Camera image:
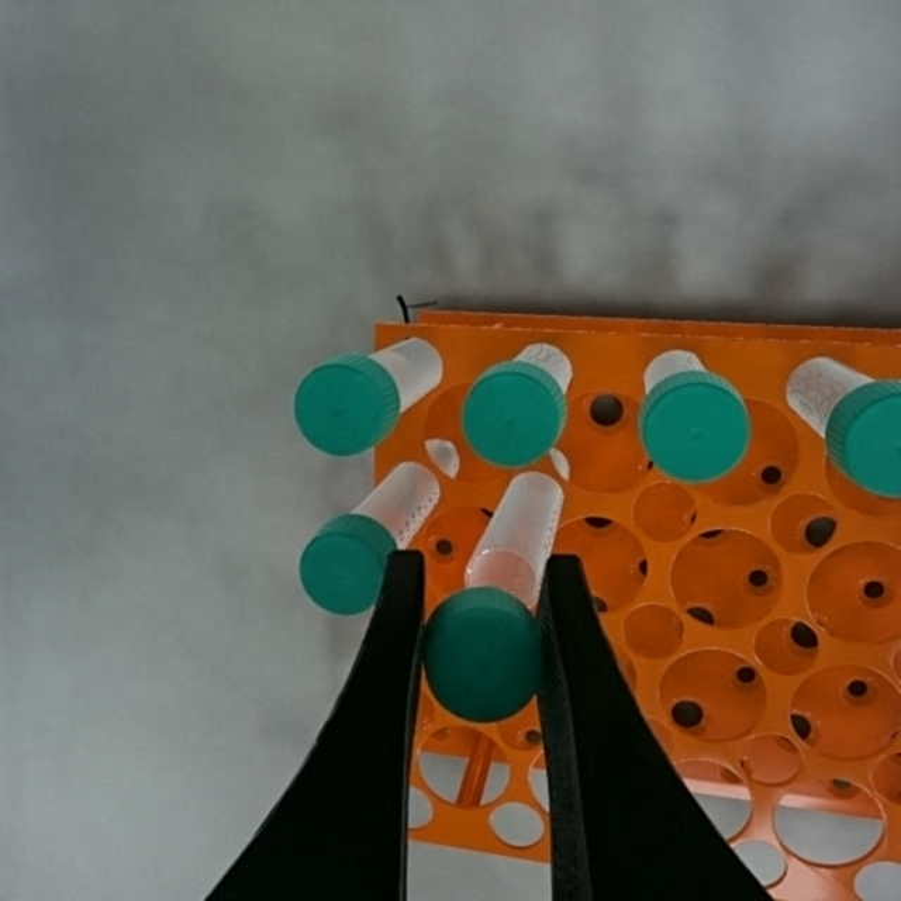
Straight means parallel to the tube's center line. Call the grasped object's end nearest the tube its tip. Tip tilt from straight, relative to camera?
13° away from the camera.
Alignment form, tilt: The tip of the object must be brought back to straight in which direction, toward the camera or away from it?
The tip must be brought back 13° toward the camera.
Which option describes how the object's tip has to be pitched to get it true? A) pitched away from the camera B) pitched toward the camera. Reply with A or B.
B
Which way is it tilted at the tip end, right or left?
left
